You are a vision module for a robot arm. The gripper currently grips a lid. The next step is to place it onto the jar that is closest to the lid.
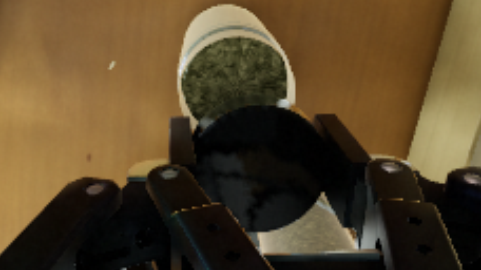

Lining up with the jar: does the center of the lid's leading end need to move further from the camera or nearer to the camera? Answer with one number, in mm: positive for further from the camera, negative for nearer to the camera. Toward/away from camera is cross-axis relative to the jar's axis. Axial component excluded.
-21.6
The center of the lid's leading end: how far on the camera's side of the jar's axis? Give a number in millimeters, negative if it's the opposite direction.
-21.6
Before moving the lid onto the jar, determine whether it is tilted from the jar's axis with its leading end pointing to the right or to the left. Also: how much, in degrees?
left, 3°
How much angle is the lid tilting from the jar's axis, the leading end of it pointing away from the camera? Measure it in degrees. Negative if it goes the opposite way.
-1
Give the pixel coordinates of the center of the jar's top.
(235, 88)
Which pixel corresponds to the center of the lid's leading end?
(253, 156)
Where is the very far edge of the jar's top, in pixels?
(247, 135)
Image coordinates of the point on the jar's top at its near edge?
(223, 37)
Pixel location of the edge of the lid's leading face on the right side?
(317, 140)
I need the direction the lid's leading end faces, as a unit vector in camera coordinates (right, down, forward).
[-0.02, -0.30, 0.95]
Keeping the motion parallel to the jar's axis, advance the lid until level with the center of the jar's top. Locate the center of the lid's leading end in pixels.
(249, 143)
